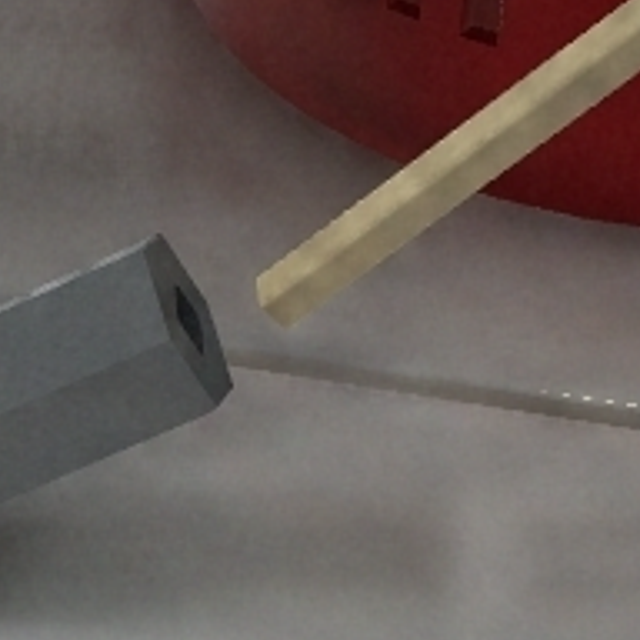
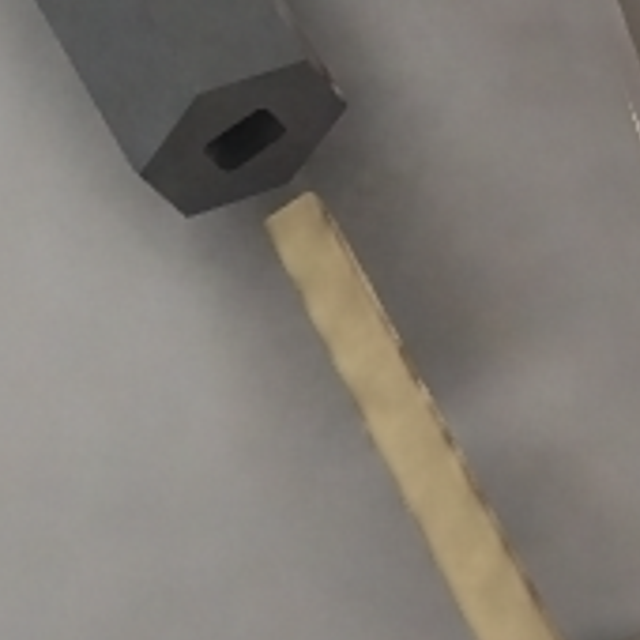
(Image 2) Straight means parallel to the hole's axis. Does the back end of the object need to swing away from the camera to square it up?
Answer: Yes

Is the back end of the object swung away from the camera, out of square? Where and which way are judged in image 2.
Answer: No

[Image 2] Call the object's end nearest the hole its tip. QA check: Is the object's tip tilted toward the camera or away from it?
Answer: The tip is tilted 15° away from the camera.

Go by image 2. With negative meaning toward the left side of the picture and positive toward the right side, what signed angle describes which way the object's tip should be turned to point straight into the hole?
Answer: -2°

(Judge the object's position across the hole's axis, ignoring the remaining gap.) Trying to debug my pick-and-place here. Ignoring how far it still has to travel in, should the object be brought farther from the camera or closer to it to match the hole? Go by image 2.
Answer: Closer

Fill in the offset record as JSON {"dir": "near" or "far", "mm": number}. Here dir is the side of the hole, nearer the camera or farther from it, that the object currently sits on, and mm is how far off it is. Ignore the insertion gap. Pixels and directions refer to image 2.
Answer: {"dir": "far", "mm": 1.9}
